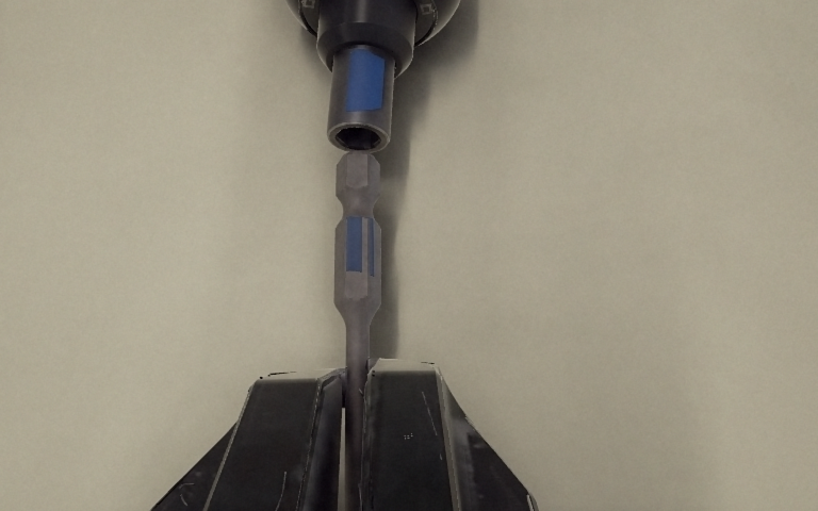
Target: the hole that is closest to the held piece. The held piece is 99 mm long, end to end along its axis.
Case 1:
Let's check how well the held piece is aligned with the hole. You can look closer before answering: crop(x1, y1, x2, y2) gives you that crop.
crop(210, 60, 510, 360)
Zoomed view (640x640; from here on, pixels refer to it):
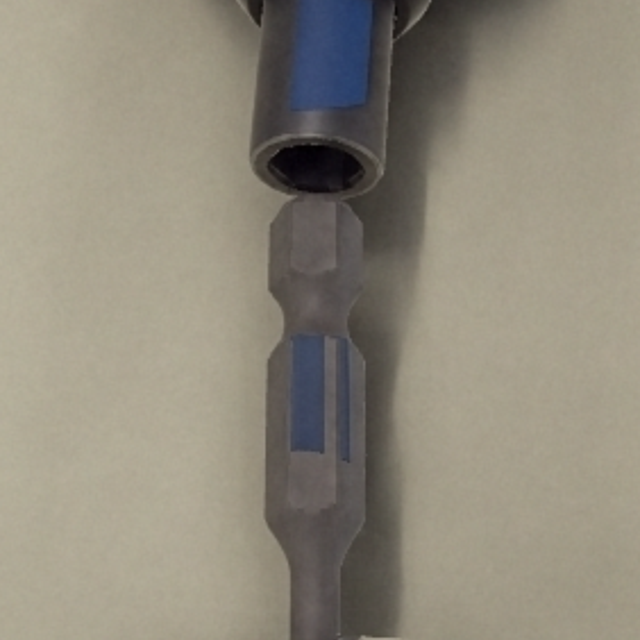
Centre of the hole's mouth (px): (316, 169)
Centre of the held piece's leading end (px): (316, 212)
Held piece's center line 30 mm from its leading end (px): (314, 584)
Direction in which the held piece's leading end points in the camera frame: [-0.03, -0.91, 0.42]
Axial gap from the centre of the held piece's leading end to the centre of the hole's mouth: 3 mm
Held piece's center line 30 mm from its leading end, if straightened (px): (286, 593)
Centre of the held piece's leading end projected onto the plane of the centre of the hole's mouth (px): (318, 181)
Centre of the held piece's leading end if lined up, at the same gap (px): (314, 201)
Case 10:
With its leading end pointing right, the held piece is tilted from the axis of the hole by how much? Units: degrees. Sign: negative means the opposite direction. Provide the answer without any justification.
-4
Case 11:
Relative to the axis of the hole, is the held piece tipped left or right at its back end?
Right
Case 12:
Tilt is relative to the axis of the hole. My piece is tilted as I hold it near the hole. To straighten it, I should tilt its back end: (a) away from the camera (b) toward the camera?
a
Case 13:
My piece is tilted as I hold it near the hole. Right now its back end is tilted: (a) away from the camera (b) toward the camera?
b
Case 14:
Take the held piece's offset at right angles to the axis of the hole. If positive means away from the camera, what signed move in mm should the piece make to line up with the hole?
-2 mm
